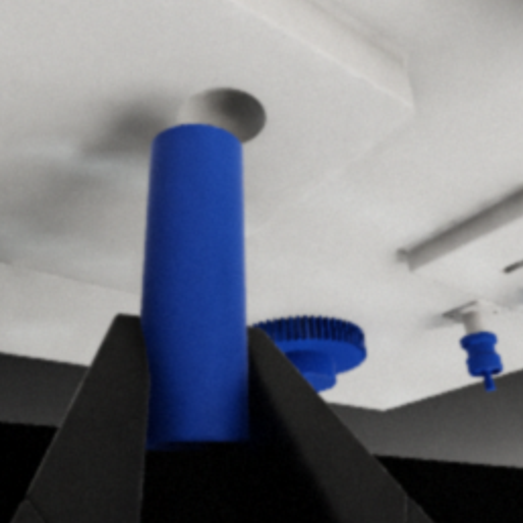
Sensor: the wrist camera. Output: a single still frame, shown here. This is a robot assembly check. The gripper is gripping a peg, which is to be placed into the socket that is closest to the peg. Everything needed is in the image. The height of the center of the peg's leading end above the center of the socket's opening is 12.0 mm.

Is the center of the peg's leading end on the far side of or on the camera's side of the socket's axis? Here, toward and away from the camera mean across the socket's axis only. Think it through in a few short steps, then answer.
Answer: Leading end at (197, 149), socket at (222, 120)
Gap along the axis ≈ 12.0 mm
Pushed straight in, it lands at (197, 98)
Its miss has a component of 21.6 px towards the camera
Scale that way ≈ 3.67 px/mm
Offset = 21.6 / 3.67 = 5.9 mm
Answer: camera's side
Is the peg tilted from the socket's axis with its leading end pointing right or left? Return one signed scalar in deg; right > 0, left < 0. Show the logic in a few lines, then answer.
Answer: Leading end at (197, 149)
30 mm back along its center line: (194, 314)
If it were straight, that would be at (197, 308)
The difference has a component of 3.8 px left
At about 6.66 px/mm, that's 3.8 / 6.66 = 0.6 mm
Its rear end leans asin(0.6 / 30) = 1° that way, so its leading end points right
Answer: 1
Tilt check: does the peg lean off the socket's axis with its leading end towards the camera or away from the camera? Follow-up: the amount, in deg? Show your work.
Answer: Leading end at (197, 149)
30 mm back along its center line: (194, 314)
If it were straight, that would be at (197, 308)
The difference has a component of 7.3 px away from the camera
At about 2.61 px/mm, that's 7.3 / 2.61 = 2.8 mm
Its rear end leans asin(2.8 / 30) = 5° that way, so its leading end points towards the camera
Answer: towards, 5°
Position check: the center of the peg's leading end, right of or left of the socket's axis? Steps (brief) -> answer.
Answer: Leading end at (197, 149), socket at (222, 120)
Gap along the axis ≈ 12.0 mm
Pushed straight in, it lands at (197, 98)
Its miss has a component of 24.8 px left
Scale that way ≈ 5.28 px/mm
Offset = 24.8 / 5.28 = 4.7 mm
Answer: left
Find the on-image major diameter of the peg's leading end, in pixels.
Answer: 93 px
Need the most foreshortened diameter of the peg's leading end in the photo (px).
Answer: 52 px
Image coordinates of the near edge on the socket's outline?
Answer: (222, 88)
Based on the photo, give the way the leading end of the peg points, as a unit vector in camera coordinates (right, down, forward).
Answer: [-0.03, -0.91, 0.42]
